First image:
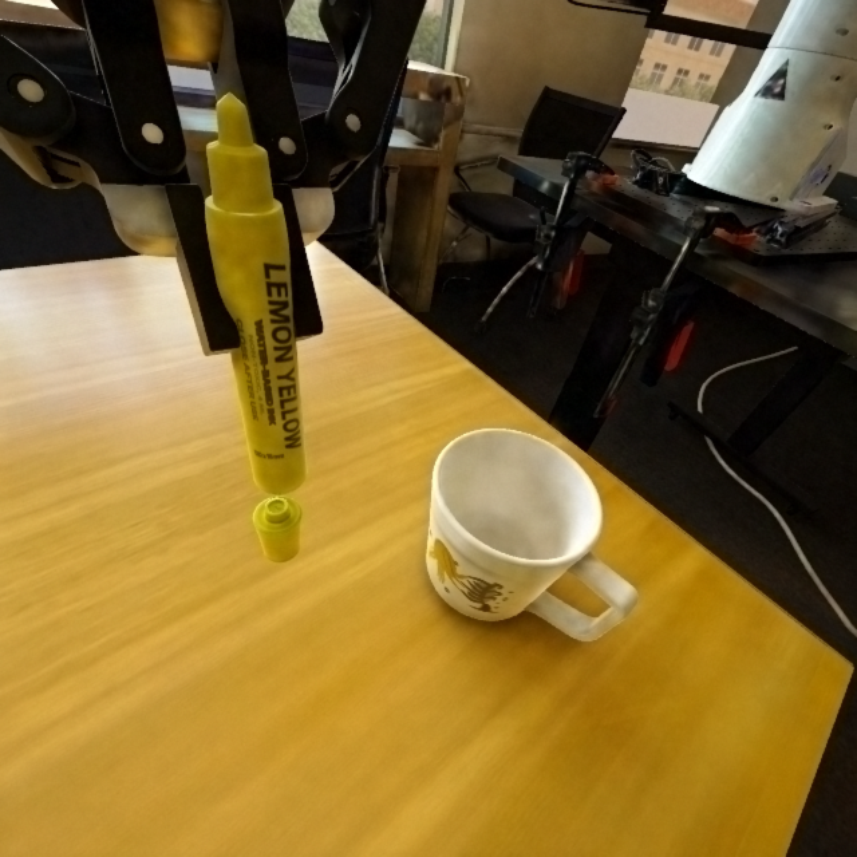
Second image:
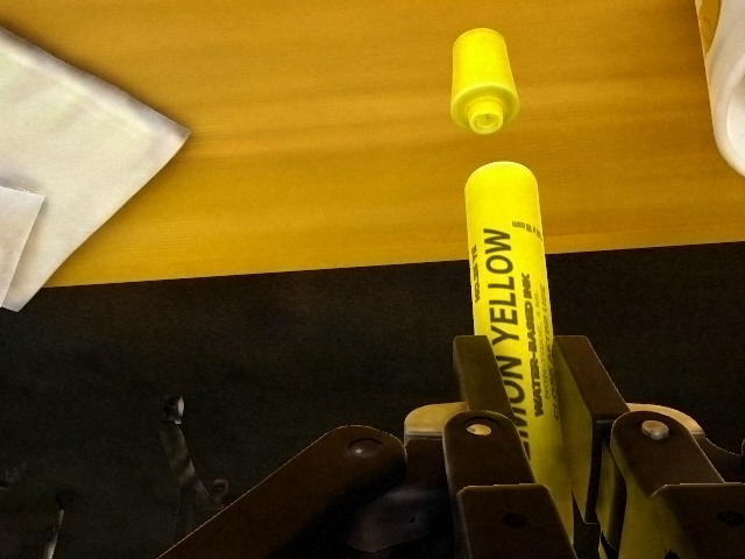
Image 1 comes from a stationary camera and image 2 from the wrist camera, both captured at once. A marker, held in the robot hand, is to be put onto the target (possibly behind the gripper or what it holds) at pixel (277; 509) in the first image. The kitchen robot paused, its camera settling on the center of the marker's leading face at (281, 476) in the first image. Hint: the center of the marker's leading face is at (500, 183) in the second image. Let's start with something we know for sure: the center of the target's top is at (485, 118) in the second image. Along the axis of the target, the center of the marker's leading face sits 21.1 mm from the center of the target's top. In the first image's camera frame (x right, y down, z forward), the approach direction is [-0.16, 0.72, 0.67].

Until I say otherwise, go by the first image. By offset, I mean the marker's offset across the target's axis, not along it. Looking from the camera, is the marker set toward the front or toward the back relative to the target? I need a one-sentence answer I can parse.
It is set toward the front.

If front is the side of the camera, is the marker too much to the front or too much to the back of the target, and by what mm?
Too much to the front, 1.6 mm.
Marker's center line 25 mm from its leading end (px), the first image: (274, 426)
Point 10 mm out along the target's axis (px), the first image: (274, 493)
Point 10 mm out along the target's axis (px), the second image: (488, 146)
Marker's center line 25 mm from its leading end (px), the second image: (507, 263)
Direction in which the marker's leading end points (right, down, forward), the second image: [0.02, -0.83, 0.56]
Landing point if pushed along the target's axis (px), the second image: (494, 124)
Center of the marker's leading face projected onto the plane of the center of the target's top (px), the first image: (285, 510)

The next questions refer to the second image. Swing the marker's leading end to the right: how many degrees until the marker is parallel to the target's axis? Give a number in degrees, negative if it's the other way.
-1

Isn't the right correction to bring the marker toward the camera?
Yes

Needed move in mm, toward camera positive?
2.6 mm
